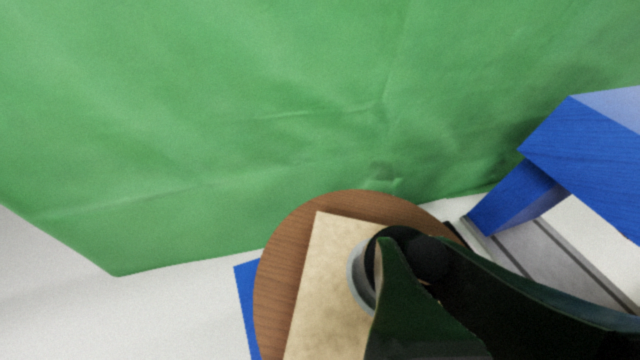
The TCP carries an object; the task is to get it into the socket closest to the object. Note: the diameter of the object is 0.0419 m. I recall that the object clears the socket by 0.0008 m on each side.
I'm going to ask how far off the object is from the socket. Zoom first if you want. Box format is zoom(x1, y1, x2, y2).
zoom(290, 160, 490, 360)
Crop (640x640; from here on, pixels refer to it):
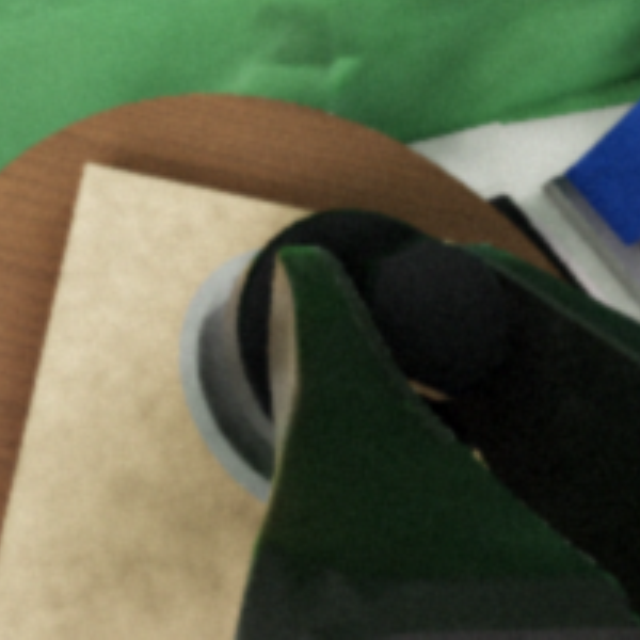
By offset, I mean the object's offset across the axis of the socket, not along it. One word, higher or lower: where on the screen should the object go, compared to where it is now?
lower
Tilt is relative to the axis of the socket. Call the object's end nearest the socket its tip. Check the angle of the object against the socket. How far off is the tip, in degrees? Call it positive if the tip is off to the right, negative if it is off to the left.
+5°
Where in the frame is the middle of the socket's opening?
(314, 370)
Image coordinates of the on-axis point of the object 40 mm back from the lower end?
(431, 314)
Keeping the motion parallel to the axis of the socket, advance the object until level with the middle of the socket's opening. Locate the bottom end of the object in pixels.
(326, 360)
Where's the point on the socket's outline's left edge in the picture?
(197, 365)
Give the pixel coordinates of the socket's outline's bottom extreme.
(338, 505)
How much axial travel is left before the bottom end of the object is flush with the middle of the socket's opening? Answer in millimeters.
7 mm
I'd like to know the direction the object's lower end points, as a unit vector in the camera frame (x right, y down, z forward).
[-0.02, 0.44, 0.90]
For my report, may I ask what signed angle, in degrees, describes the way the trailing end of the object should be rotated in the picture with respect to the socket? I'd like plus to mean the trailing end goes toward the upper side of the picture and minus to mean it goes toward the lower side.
+15°
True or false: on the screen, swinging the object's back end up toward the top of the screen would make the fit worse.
False
